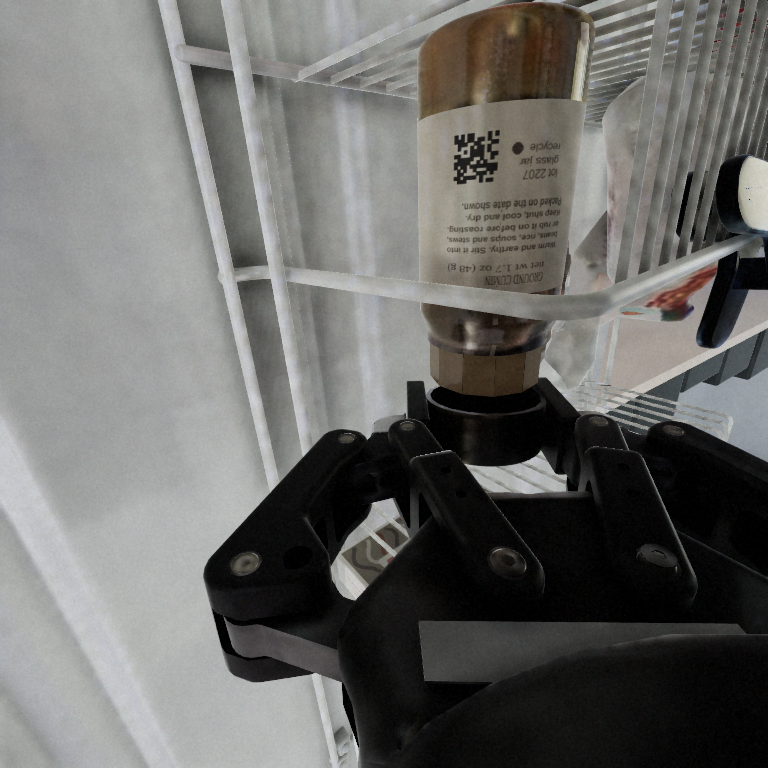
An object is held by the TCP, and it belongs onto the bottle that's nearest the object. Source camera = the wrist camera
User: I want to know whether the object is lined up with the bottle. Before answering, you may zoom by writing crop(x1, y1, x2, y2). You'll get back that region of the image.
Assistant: crop(390, 280, 620, 510)
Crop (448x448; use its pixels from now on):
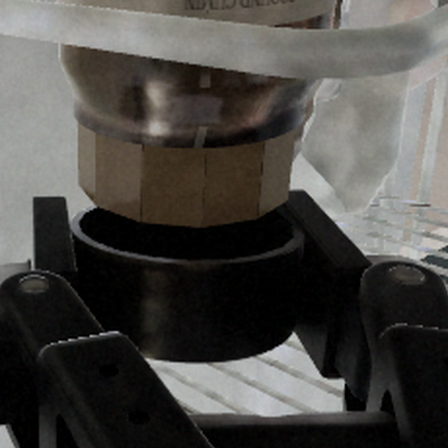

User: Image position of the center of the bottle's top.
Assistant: [181, 182]

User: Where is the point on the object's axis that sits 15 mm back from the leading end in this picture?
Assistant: [180, 296]

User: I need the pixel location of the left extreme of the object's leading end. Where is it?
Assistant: [68, 219]

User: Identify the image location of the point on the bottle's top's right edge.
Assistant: [290, 186]

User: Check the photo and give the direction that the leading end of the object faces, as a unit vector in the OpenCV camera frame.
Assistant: [-0.03, -0.96, -0.27]

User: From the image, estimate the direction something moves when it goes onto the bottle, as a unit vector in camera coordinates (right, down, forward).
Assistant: [-0.06, -0.91, -0.41]

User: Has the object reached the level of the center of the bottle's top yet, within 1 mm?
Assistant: no

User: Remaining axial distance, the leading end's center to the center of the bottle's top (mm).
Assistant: 8.8 mm

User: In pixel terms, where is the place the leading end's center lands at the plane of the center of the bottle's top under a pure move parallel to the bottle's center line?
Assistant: [184, 182]

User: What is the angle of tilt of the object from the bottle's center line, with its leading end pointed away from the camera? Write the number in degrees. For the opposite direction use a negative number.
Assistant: 9

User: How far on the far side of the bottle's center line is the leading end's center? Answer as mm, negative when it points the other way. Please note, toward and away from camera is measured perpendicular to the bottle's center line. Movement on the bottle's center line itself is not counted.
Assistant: 0.0

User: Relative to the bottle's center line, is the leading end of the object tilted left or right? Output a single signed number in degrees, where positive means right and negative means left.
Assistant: 0
